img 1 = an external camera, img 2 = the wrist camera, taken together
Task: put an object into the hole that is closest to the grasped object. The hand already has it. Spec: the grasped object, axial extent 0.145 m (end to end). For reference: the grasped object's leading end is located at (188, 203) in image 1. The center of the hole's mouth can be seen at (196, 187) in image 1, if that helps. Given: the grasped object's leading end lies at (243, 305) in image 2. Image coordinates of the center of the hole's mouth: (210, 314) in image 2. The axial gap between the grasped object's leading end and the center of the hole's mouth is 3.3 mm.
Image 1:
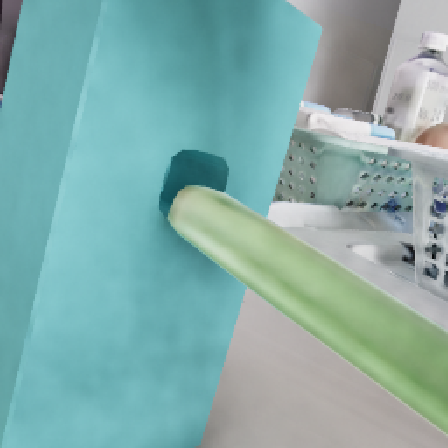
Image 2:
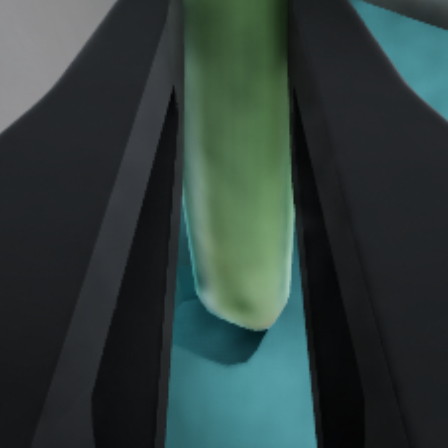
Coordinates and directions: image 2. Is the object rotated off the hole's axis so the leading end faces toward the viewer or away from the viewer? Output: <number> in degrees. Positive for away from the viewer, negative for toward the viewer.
-12
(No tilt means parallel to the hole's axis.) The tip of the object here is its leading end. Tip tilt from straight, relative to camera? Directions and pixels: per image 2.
12° toward the camera.
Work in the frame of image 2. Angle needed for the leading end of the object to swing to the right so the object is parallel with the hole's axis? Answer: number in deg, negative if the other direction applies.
2
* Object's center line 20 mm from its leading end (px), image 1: (266, 256)
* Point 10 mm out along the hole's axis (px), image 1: (232, 200)
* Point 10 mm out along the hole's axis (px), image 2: (206, 295)
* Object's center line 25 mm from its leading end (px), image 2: (239, 219)
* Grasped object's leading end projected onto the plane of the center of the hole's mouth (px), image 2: (244, 311)
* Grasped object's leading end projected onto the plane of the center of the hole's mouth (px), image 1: (176, 198)
